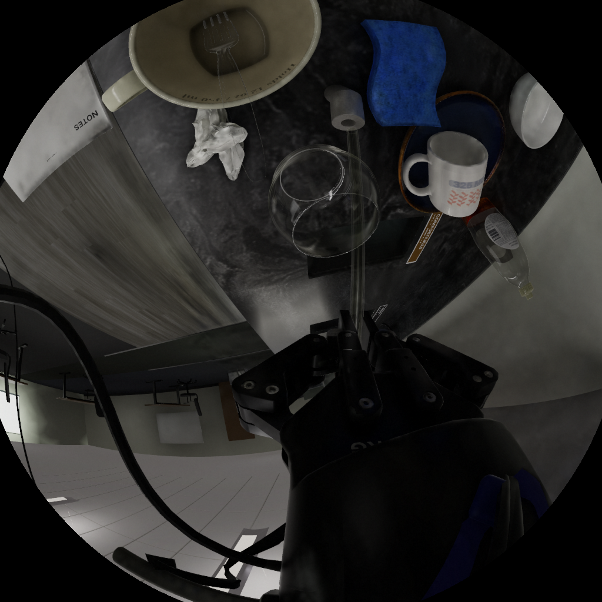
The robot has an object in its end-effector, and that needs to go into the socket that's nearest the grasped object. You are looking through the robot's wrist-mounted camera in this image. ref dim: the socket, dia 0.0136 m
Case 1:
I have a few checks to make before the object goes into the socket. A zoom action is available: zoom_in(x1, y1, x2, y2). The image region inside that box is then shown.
zoom_in(310, 80, 410, 180)
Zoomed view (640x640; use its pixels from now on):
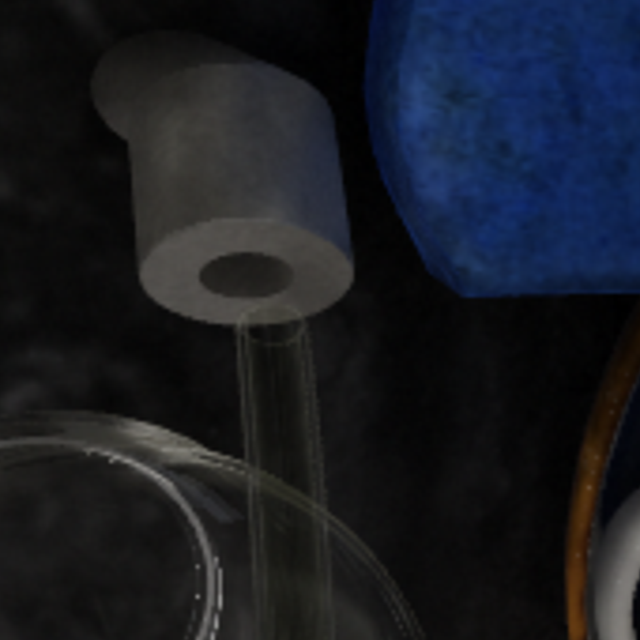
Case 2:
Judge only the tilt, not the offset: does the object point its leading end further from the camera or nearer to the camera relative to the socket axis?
further
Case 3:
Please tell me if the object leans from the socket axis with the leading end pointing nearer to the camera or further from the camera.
further
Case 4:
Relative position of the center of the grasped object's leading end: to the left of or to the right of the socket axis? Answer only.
right
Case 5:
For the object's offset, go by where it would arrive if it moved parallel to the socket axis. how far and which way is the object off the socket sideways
3 mm right
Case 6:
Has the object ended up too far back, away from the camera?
No
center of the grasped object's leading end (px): x=271, y=323
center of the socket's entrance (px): x=246, y=276
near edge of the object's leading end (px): x=269, y=300
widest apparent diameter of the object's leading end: 73 px
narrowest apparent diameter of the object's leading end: 46 px
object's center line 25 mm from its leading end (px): x=283, y=454
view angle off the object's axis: 47°
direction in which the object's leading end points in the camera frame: [0.03, -1.00, -0.02]
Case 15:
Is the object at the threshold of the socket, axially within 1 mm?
no
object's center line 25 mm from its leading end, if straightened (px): x=283, y=473
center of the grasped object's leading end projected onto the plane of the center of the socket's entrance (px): x=266, y=268
